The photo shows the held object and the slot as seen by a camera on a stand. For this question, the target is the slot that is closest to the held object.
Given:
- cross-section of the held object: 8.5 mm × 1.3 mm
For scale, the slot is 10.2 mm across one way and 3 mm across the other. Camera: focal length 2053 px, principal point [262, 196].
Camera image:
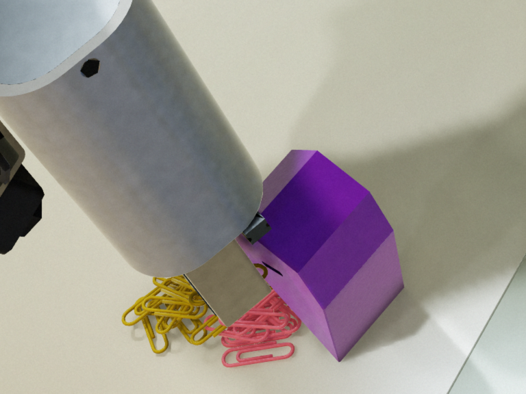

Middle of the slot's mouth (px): [272, 268]
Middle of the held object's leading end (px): [266, 267]
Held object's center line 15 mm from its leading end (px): [228, 286]
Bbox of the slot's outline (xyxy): [261, 261, 282, 276]
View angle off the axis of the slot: 78 deg
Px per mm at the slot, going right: 3.0
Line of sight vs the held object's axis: 72 deg
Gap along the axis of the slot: 0.0013 m
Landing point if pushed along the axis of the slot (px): [268, 264]
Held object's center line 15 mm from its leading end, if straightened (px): [237, 300]
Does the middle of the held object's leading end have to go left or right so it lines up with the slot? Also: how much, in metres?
0.0018 m right
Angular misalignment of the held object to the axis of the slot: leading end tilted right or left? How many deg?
21 deg right
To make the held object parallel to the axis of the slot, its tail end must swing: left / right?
Right
